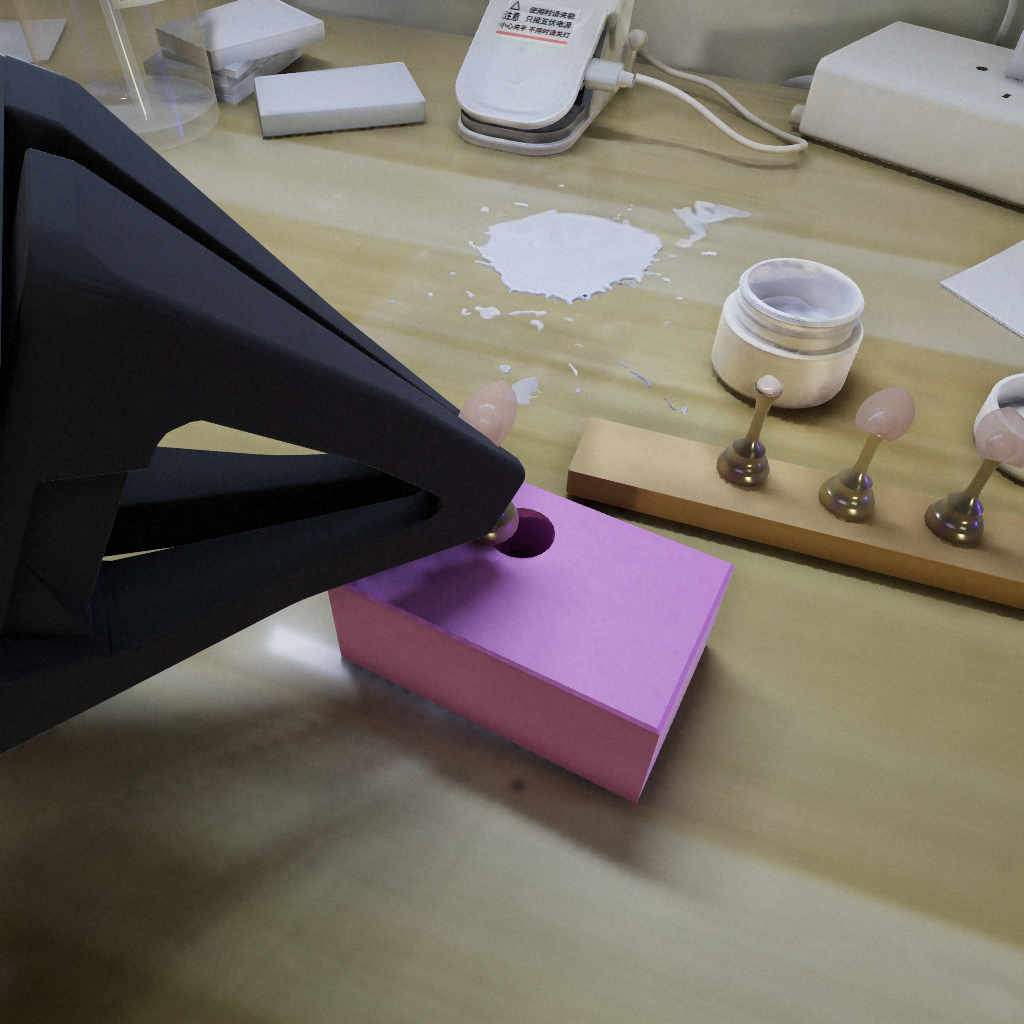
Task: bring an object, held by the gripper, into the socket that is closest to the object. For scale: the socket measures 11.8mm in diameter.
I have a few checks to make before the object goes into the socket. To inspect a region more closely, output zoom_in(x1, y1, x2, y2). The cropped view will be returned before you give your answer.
zoom_in(350, 350, 570, 570)
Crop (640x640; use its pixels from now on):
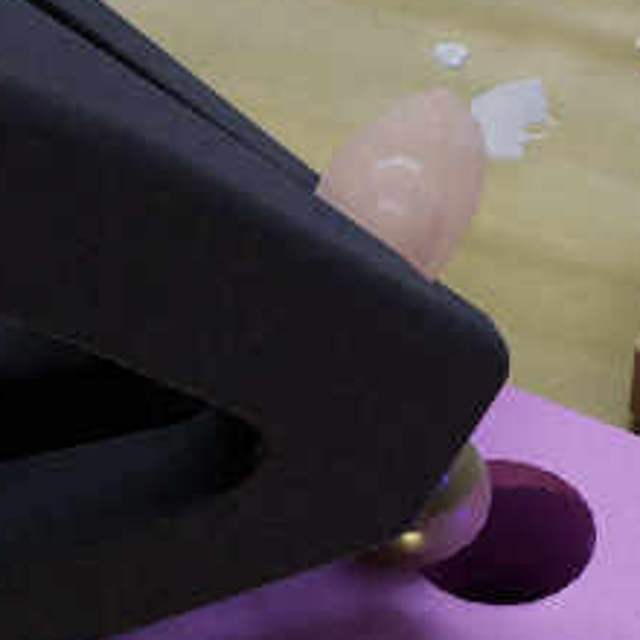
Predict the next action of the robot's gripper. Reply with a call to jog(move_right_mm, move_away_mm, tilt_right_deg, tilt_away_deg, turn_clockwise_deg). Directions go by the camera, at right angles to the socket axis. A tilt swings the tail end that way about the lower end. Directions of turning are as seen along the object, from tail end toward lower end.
jog(6.2, -1.7, 1, 1, 0)
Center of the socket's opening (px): (498, 530)
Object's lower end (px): (397, 502)
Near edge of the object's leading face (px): (392, 573)
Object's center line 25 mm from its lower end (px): (394, 185)
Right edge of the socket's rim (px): (597, 534)
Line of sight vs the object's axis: 42 degrees
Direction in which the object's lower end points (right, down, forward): [-0.02, 0.68, 0.73]
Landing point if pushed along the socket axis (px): (396, 505)
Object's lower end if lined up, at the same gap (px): (498, 527)
